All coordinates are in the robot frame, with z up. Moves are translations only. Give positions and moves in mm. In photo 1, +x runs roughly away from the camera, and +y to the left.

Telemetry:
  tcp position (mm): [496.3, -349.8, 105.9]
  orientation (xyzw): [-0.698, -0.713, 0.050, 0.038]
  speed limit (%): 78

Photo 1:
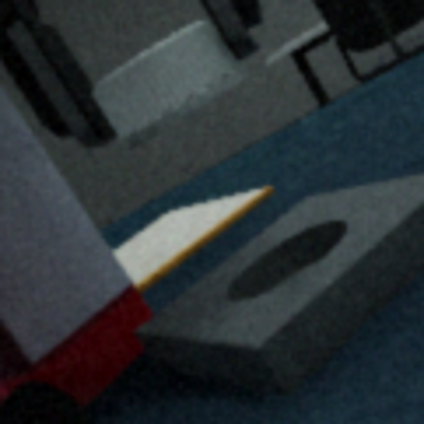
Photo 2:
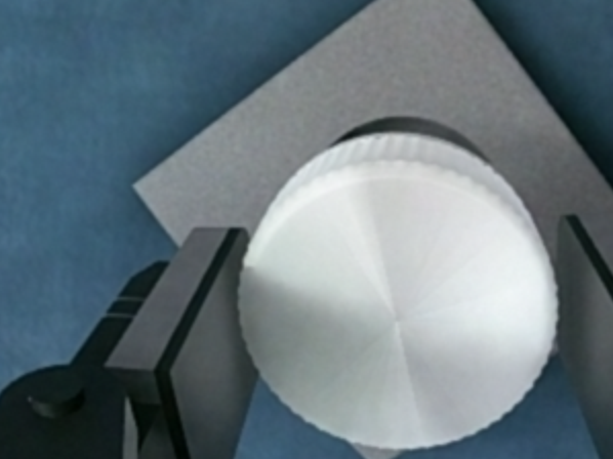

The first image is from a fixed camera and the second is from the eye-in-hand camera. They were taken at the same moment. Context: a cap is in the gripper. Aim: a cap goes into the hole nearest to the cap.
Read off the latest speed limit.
78%
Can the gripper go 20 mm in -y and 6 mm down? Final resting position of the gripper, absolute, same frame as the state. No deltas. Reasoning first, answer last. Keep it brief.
Now at [496.3, -349.8, 105.9]
Move by [0.0, -20.0, -6.0]
x: 496.3 + 0.0 = 496.3
y: -349.8 - 20.0 = -369.8
z: 105.9 - 6.0 = 99.9
=> [496.3, -369.8, 99.9]
